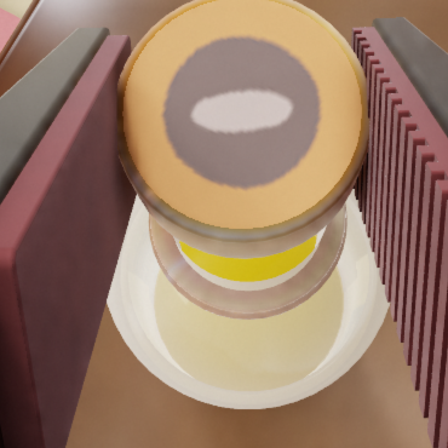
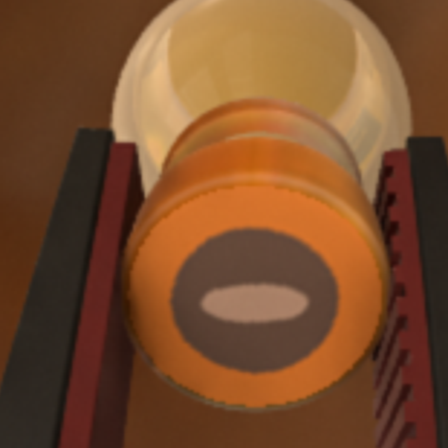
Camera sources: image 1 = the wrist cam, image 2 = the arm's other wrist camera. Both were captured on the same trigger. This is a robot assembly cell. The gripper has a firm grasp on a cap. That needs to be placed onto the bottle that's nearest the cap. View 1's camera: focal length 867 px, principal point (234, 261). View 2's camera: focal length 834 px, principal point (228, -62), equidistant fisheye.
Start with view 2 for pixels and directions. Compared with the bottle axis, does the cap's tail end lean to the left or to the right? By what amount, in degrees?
left, 0.7°
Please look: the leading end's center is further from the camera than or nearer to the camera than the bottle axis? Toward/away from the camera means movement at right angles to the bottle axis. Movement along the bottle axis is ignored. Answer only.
nearer
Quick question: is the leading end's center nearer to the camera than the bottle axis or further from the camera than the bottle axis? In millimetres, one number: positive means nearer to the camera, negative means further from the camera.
4
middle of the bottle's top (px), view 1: (247, 214)
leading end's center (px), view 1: (243, 141)
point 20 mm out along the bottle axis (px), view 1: (247, 186)
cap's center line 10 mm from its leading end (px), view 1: (242, 120)
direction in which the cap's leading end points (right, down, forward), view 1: [0.03, 0.13, 0.99]
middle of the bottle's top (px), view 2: (260, 208)
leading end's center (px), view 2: (257, 255)
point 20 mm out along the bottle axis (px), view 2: (259, 257)
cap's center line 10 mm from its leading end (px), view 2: (255, 289)
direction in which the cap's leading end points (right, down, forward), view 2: [0.05, -0.05, 1.00]
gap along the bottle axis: 29 mm
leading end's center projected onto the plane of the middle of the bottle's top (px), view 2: (258, 184)
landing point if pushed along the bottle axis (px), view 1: (244, 189)
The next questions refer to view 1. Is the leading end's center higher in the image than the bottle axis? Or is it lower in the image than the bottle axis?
higher
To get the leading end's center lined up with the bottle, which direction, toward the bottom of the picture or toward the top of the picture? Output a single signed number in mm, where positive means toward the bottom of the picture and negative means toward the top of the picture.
4
